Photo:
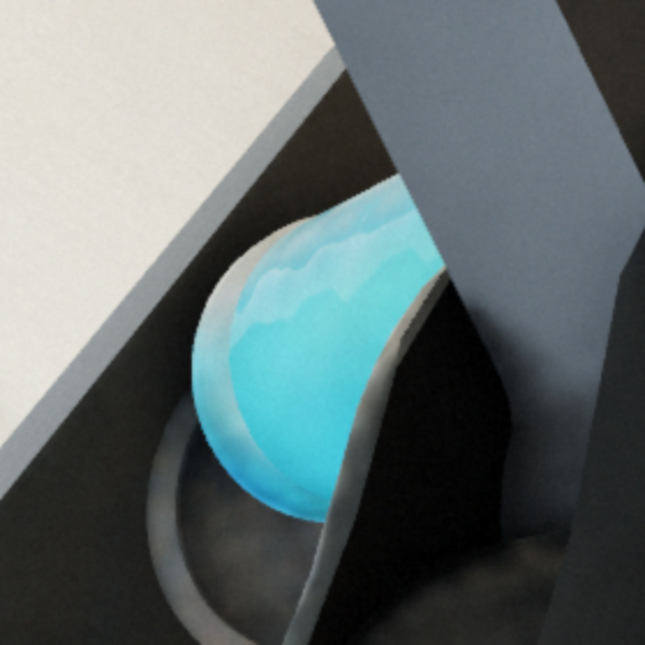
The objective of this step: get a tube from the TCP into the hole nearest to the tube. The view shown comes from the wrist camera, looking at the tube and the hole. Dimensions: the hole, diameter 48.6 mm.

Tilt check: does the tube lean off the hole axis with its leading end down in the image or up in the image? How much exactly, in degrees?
1° down

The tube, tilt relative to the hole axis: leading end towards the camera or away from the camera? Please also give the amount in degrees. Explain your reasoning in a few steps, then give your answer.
Leading end at [341, 366]
10 mm back along its center line: [382, 349]
If it were straight, that would be at [374, 352]
The difference has a component of 8.0 px away from the camera
At about 6.54 px/mm, that's 8.0 / 6.54 = 1.2 mm
Its tail end leans asin(1.2 / 10) = 7° that way, so its leading end points towards the camera
So: 7° towards

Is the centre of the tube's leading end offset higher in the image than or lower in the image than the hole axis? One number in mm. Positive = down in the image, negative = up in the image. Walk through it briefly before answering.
Leading end at [341, 366], hole at [350, 479]
Gap along the axis ≈ 4.4 mm
Pushed straight in, it lands at [326, 373]
Its miss has a component of 107.6 px up in the image
Scale that way ≈ 6.47 px/mm
Offset = 107.6 / 6.47 = 16.6 mm
So: -16.6
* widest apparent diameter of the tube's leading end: 301 px
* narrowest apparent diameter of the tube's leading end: 282 px
